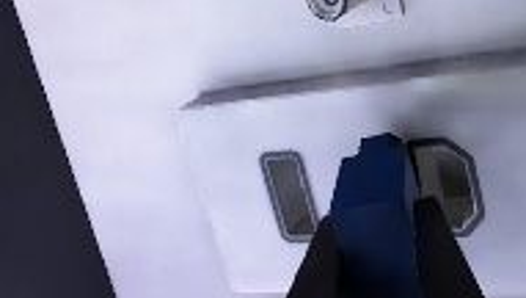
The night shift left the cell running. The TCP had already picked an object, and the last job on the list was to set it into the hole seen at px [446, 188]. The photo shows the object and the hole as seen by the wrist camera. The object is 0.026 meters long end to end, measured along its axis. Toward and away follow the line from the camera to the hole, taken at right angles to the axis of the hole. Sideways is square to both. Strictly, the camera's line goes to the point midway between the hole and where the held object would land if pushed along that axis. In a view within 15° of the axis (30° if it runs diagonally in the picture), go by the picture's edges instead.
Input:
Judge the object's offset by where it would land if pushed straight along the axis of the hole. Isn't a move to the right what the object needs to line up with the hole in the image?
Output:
Yes
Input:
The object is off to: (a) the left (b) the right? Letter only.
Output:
a
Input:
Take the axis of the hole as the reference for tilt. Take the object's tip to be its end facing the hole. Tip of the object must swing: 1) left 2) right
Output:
2
